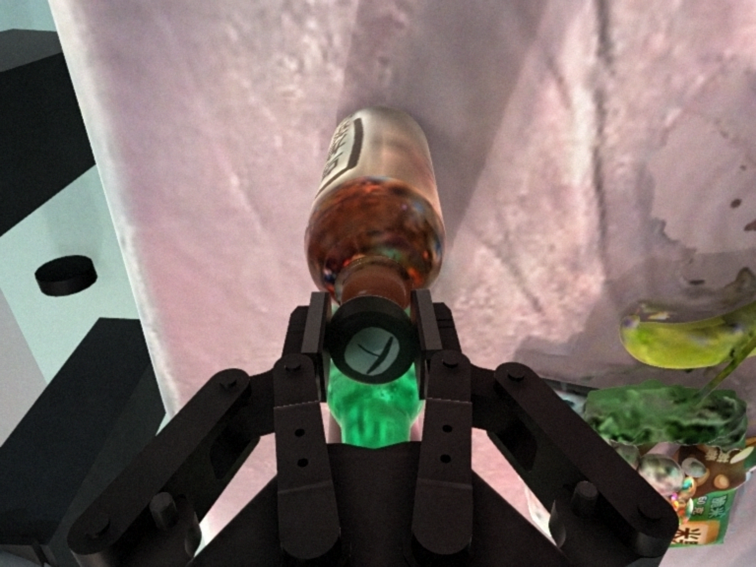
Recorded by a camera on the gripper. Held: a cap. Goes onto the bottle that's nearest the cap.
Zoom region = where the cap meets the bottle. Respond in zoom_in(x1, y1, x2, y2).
zoom_in(310, 240, 450, 380)
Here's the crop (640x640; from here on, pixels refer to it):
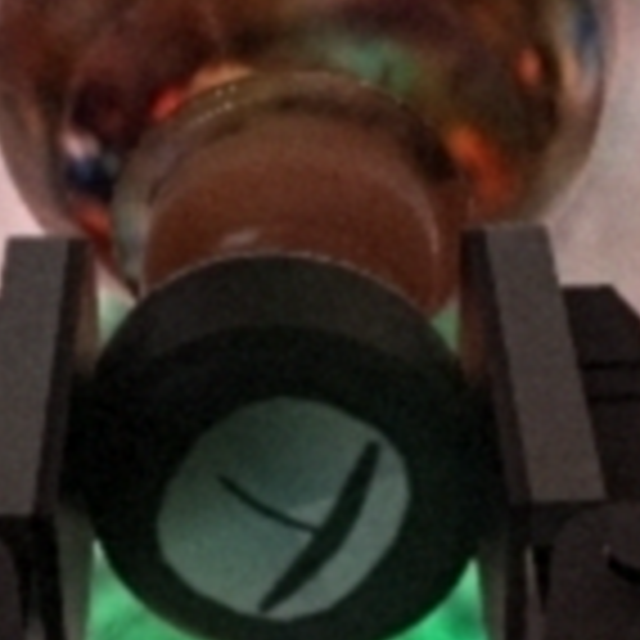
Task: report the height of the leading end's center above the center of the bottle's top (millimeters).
11.4
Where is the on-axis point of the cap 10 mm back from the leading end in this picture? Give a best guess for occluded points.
(280, 471)
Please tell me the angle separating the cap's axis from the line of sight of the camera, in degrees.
30
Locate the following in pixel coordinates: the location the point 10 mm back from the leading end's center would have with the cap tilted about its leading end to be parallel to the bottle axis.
(278, 485)
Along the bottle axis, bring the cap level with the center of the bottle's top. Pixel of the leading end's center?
(282, 324)
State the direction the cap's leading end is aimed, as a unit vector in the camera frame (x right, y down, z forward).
[-0.01, -0.42, 0.91]
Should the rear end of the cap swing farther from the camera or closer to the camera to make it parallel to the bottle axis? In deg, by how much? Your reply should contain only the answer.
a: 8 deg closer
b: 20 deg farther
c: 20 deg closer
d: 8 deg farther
d
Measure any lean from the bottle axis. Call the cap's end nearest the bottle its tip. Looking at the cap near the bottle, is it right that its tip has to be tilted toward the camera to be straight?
Yes
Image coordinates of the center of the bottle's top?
(288, 325)
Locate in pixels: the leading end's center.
(280, 406)
